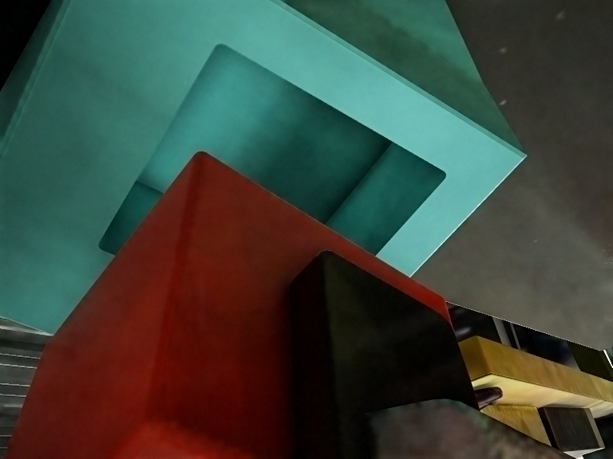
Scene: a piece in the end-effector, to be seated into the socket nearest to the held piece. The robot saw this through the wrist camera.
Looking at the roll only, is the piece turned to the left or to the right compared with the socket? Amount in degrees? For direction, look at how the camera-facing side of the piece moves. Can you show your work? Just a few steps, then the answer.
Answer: Across its leading end, its midline runs from (113, 255) to (351, 377)
Matched to the socket, that would run from (107, 264) to (358, 370)
So it's rolled about 5° to the right
Final answer: 5° right
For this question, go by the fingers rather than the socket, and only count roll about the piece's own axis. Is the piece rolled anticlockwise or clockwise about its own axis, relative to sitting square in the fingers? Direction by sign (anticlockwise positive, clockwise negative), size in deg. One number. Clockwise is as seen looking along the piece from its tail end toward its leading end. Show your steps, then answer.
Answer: Across its leading end, its midline runs from (113, 255) to (351, 377)
Square in the fingers, that would run from (112, 256) to (351, 377)
So it's rolled about 0°
Final answer: 0
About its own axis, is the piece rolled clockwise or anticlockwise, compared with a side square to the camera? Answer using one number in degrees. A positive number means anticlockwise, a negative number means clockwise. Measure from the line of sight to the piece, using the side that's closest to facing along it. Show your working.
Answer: Across its leading end, its midline runs from (113, 255) to (351, 377)
Square to the camera, that would run from (95, 315) to (383, 327)
So it's rolled about 33° clockwise
Final answer: -33
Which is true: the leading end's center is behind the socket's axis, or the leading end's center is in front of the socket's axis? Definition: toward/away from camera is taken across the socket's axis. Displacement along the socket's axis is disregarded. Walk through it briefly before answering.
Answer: Leading end at (242, 321), socket at (268, 211)
Gap along the axis ≈ 24.2 mm
Pushed straight in, it lands at (245, 230)
Its miss has a component of 18.8 px away from the viewer
Scale that way ≈ 4.28 px/mm
Offset = 18.8 / 4.28 = 4.4 mm
Final answer: behind
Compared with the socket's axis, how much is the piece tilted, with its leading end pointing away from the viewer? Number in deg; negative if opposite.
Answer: 0
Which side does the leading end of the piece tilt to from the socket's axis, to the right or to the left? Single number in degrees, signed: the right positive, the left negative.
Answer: 1
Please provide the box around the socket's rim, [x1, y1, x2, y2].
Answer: [96, 40, 449, 334]
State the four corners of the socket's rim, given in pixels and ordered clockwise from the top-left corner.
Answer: (218, 40), (449, 174), (304, 334), (96, 247)
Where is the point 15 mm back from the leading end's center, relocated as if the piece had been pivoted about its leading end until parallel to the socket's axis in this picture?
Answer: (240, 396)
